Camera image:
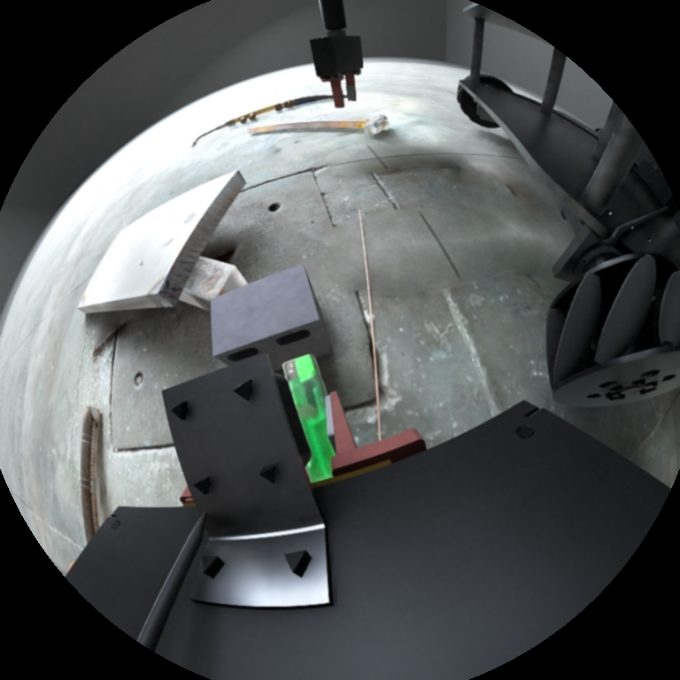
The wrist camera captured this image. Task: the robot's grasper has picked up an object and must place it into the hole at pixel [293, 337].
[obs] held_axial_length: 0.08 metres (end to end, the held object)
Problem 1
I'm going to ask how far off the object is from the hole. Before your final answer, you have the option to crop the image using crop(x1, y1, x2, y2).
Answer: crop(210, 220, 490, 500)
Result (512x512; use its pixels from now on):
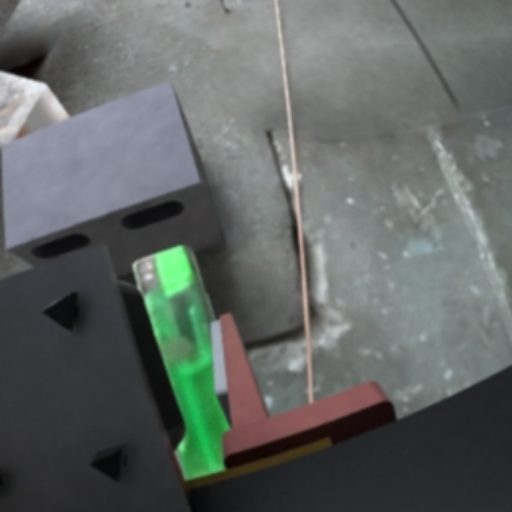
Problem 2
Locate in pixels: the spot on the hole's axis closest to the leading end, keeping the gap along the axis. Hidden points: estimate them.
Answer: (166, 273)
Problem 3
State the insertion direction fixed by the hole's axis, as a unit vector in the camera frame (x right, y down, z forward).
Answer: [-0.28, -0.87, 0.40]
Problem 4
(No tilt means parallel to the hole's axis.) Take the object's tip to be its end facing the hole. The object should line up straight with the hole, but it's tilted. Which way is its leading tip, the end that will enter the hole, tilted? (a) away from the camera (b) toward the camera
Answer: a
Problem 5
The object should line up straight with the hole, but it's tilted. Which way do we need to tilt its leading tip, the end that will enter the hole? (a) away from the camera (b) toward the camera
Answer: b
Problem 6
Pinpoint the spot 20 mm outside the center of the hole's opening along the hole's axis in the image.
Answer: (163, 260)
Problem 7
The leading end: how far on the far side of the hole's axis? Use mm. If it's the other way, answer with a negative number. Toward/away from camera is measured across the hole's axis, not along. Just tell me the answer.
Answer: -15.8
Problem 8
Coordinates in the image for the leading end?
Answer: (162, 258)
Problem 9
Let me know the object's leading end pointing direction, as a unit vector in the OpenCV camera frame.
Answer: [-0.30, -0.83, 0.48]
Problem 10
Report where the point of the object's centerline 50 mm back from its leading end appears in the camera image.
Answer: (201, 397)
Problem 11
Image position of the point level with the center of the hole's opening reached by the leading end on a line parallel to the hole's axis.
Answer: (148, 196)
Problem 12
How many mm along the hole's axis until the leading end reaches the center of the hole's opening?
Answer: 25.5 mm
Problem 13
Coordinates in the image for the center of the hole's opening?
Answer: (152, 215)
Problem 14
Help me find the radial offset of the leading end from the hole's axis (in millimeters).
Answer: 15.8 mm
